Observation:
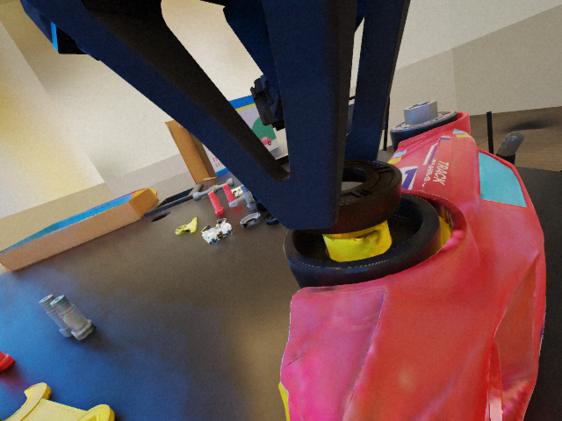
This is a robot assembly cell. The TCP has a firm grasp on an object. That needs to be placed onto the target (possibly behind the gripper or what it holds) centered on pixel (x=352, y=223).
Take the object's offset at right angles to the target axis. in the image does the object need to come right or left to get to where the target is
right

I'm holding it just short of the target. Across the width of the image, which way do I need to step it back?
To the right.

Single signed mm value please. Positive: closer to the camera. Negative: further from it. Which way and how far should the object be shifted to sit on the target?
4

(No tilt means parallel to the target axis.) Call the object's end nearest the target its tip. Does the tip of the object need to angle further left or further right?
Further right

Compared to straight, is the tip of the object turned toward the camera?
No
